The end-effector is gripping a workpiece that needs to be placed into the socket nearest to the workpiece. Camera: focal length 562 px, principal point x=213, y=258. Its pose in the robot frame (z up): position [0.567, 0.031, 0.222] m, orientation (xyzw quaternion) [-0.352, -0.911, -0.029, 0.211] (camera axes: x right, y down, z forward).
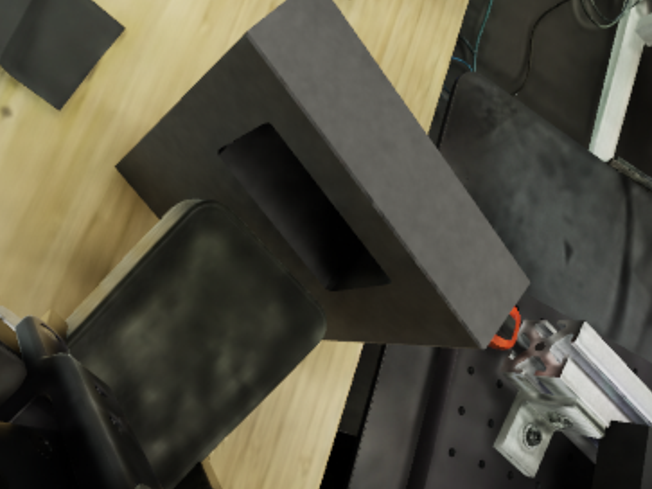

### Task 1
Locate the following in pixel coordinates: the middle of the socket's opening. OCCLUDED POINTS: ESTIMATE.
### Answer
x=300, y=215
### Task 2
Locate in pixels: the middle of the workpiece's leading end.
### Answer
x=264, y=251
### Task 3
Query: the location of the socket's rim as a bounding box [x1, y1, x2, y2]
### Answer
[215, 117, 395, 291]
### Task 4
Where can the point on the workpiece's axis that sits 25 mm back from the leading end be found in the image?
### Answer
x=203, y=314
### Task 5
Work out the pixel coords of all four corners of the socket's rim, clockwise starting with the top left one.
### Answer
x=215, y=152, x=266, y=117, x=395, y=286, x=327, y=291
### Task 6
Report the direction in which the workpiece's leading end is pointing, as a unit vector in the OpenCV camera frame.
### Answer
[0.70, -0.71, 0.10]
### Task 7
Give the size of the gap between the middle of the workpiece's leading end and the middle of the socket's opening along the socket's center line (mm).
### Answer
11.0
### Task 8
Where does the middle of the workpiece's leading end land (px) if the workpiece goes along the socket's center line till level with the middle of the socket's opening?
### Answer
x=287, y=227
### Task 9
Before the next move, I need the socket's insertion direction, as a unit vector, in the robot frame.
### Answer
[-1.00, 0.00, 0.00]
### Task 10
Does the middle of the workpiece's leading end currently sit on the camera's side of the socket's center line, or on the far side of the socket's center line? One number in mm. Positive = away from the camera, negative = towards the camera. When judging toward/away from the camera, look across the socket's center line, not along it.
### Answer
+10.4
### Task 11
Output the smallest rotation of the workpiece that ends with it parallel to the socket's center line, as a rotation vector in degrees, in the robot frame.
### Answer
[0, -15, -4]
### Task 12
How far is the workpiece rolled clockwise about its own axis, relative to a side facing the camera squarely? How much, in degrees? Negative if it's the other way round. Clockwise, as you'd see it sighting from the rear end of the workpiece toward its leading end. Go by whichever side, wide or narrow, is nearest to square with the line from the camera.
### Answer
+15.1
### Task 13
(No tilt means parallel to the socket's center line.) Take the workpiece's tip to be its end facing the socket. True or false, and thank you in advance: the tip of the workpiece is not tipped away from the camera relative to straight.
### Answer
True
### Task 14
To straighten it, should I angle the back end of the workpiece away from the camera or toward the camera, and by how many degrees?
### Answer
Toward the camera, 15.4 degrees
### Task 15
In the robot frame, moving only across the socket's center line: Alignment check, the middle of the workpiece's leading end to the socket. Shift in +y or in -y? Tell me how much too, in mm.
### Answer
2.6 mm -y
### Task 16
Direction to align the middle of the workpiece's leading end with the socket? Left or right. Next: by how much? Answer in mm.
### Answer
0.3 mm right
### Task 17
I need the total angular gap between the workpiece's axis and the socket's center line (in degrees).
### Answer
15.4
